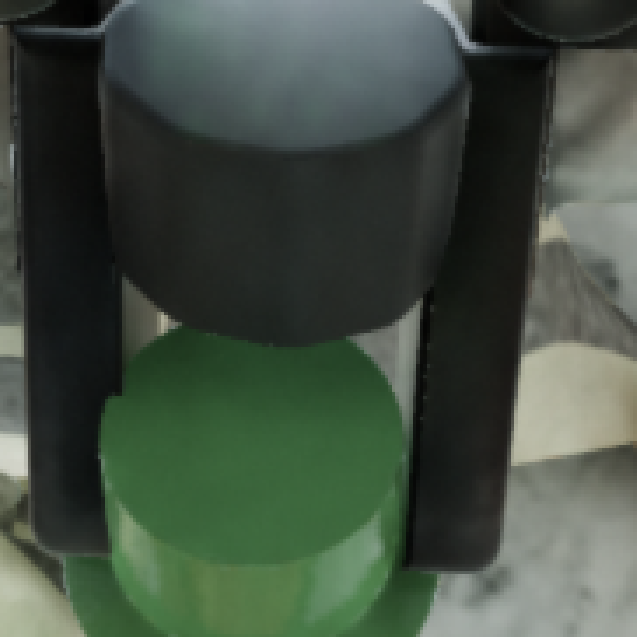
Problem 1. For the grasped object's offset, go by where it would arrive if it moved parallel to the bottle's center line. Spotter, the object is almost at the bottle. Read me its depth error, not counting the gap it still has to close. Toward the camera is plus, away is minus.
-11.3 mm
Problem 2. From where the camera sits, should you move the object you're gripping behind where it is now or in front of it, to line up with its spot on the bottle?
In front
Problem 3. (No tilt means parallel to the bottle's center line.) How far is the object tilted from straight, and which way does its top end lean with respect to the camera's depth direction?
10 degrees, top end away from the camera
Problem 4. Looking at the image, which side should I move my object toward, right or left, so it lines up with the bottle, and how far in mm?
Left, 1.6 mm
